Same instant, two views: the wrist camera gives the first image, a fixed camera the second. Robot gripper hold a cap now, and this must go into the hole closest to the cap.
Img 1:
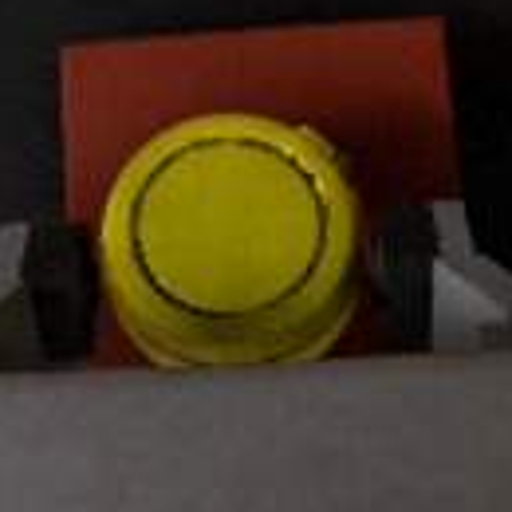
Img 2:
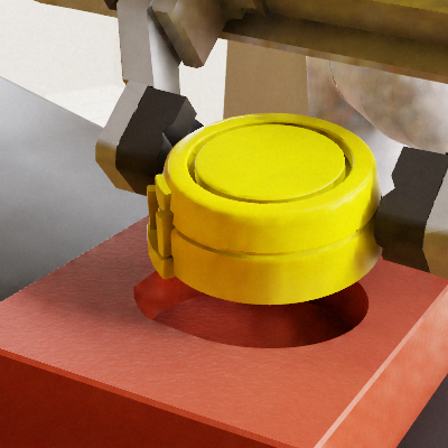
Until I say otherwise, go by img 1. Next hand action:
Swing the cap's upper end 11° down in the image, pivoting on its lower end. Shift the cap 2.0 mm right and 0.6 mm up in the image. Then guide it straight in.
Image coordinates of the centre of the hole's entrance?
(252, 265)
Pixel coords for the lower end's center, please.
(239, 258)
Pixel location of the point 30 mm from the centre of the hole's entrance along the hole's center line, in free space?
(248, 236)
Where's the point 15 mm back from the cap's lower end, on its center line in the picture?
(234, 226)
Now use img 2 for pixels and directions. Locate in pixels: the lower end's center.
(265, 240)
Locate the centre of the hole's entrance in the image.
(251, 293)
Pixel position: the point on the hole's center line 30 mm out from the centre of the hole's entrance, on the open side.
(261, 152)
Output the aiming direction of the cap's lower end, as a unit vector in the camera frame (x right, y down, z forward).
[0.01, 0.86, 0.51]
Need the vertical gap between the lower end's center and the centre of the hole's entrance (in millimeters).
12.0 mm
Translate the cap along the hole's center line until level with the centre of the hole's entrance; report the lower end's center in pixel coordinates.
(262, 295)
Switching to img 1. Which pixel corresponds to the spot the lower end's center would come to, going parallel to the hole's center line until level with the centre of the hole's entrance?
(241, 268)
